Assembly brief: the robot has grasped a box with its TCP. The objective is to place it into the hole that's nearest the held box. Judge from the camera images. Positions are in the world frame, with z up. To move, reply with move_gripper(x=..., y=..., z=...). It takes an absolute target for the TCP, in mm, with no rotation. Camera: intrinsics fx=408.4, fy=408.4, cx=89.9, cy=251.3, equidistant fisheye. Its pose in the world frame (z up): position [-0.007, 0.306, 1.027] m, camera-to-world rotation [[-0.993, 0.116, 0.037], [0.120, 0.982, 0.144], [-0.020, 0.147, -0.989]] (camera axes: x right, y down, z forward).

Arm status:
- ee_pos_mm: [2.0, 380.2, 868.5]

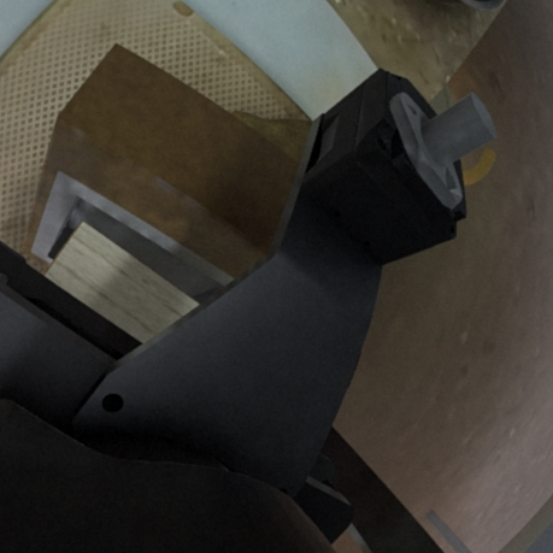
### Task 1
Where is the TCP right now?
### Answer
[2.0, 380.2, 868.5]
